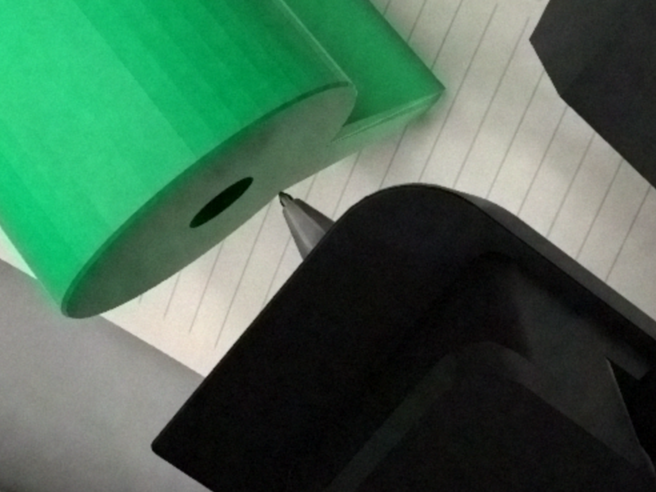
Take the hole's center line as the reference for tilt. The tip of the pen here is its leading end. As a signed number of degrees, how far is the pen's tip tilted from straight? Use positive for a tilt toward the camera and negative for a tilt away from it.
-15°
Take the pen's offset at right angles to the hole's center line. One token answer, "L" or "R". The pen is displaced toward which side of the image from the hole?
R
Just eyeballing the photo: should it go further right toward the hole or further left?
It should go further left.
